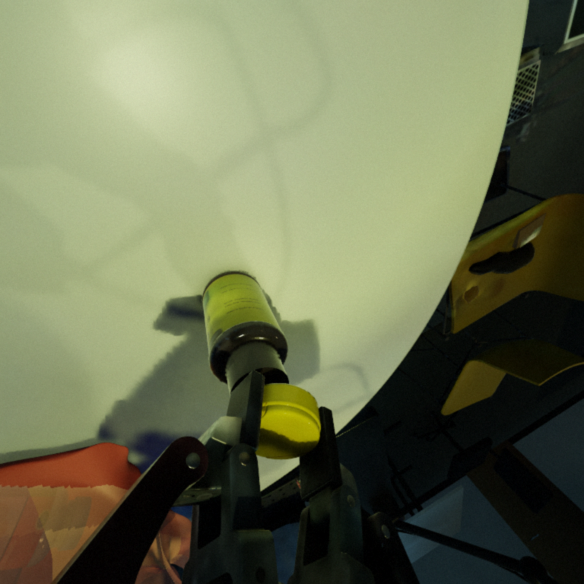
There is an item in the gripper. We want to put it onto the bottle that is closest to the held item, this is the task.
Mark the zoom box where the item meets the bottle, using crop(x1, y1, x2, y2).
crop(200, 300, 360, 460)
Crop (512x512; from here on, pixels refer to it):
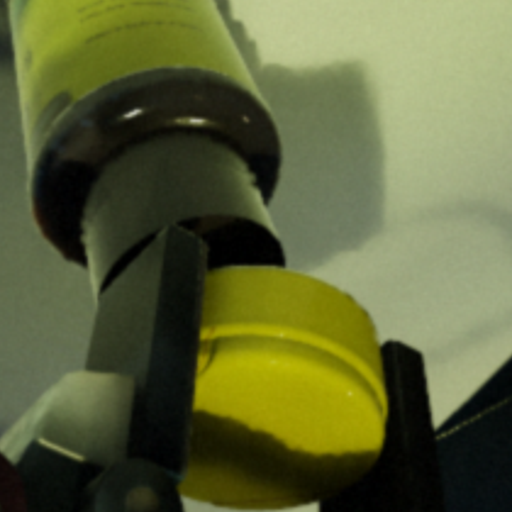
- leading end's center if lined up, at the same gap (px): [213, 347]
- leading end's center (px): [257, 348]
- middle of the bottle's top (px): [194, 288]

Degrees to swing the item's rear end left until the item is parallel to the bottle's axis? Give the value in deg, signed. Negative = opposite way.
-20.3

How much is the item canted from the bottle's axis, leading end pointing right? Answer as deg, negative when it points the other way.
+20.3

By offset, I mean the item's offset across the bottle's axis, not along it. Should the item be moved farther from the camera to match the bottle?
No

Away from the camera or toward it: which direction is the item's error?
Away from the camera.
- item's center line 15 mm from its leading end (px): [252, 436]

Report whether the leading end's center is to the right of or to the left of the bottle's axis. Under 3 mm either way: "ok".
right

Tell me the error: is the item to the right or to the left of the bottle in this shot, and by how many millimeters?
To the right, 6.7 millimeters
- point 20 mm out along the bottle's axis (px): [226, 389]
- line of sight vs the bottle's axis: 50.8°
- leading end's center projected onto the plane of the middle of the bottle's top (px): [237, 291]
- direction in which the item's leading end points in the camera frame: [0.02, -0.52, 0.86]
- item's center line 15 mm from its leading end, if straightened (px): [287, 430]
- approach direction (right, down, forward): [-0.33, -0.48, 0.81]
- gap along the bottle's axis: 12.2 mm
